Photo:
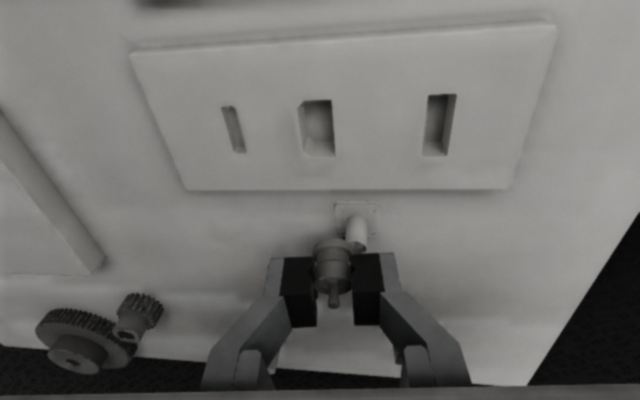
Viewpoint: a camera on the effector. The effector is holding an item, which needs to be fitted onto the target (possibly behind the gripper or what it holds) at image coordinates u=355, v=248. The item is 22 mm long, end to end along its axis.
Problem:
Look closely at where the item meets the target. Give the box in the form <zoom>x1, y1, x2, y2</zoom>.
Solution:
<zoom>260, 190, 410, 340</zoom>
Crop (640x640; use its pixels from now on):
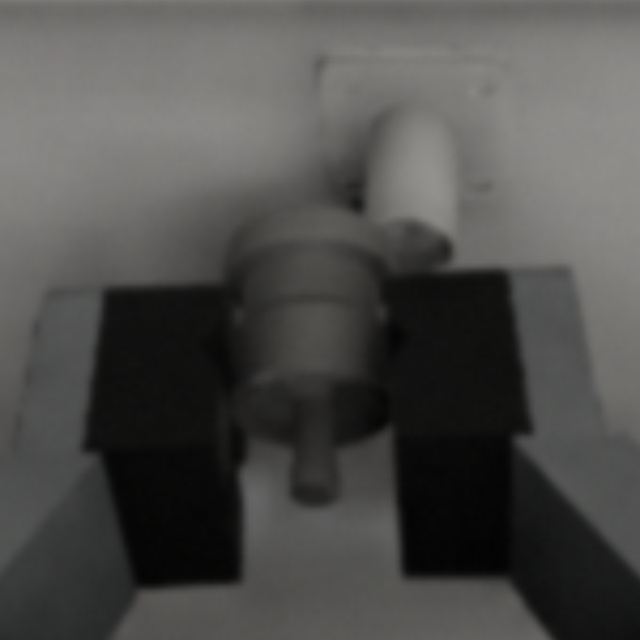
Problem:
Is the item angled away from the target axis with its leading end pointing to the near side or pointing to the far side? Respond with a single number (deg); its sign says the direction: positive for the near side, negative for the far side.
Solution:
8
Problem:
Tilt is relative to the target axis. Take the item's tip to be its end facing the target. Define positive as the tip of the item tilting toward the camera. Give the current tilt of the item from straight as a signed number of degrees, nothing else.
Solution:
8
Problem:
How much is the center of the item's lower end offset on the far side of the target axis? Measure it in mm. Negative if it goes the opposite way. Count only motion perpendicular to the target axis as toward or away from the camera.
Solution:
-2.5
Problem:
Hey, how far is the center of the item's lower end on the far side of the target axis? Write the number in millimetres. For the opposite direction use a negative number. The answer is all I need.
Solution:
-2.5
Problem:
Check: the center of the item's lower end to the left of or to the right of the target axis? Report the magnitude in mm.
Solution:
Left, 8.5 mm
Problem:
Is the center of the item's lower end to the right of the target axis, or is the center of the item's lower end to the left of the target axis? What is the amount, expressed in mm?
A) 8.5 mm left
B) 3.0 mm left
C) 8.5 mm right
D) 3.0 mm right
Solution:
A
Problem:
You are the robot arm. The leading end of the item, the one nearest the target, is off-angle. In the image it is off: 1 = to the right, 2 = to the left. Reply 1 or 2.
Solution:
2
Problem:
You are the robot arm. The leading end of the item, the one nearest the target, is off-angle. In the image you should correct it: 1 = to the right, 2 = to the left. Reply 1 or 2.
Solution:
1
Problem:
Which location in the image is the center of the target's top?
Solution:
(408, 248)
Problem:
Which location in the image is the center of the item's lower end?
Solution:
(309, 252)
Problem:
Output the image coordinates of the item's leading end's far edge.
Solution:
(306, 298)
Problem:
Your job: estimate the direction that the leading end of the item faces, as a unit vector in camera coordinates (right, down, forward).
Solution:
[0.01, -0.74, 0.67]
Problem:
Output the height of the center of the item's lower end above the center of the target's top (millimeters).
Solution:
3.8 mm
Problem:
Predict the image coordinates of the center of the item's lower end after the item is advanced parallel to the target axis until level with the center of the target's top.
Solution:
(313, 219)
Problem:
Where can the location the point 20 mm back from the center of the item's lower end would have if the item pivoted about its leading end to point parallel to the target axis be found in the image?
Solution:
(284, 450)
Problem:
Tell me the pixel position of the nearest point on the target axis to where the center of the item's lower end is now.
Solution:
(406, 281)
